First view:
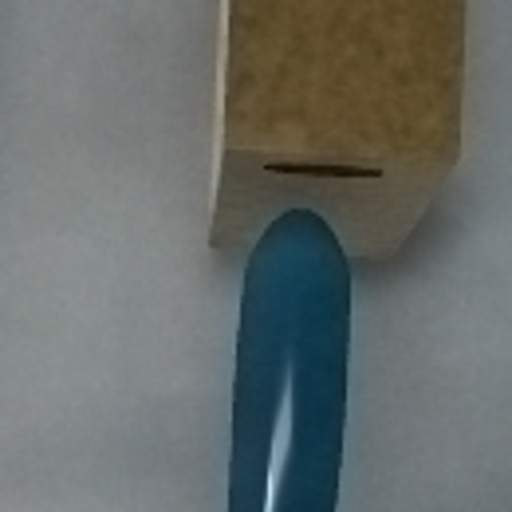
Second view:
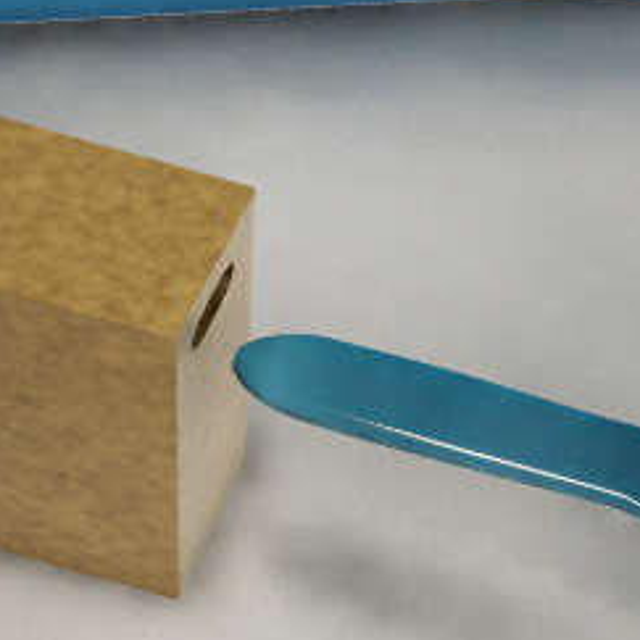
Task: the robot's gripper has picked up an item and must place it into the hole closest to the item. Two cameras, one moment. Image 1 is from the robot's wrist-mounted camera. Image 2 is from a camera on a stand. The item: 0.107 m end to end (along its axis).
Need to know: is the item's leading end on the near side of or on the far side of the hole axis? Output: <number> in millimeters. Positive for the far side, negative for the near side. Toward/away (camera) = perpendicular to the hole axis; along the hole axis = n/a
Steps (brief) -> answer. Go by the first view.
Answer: The first view: leading end at (301, 211), hole at (324, 170)
The second view: leading end at (237, 357), hole at (213, 305)
Let g be the gap along the axis, d the offset away from the first view's camera, and s the offset to the right in the first view
s ≈ -2.4 mm
In the first view it looks 4.8 mm out along the axis: 0.96 g + 0.29 d = 4.8
In the second view it looks 4.9 mm across the axis (down is positive): 0.64 d - 0.77 s = 4.9
Solving: g = 3.6 mm, d = 4.8 mm
Answer: 4.8
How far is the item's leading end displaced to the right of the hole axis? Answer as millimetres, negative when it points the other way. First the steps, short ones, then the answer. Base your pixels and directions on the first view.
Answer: Leading end at (301, 211), hole at (324, 170)
Gap along the axis ≈ 3.6 mm
Pushed straight in, it lands at (302, 181)
Its miss has a component of 20.9 px left
Scale that way ≈ 8.61 px/mm
Offset = 20.9 / 8.61 = 2.4 mm
Answer: -2.4
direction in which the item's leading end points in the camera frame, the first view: [0.06, -1.00, 0.06]
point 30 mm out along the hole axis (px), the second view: (469, 376)
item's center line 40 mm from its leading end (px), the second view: (574, 449)
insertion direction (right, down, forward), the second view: [-0.96, -0.27, 0.01]
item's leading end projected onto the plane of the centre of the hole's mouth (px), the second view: (207, 348)
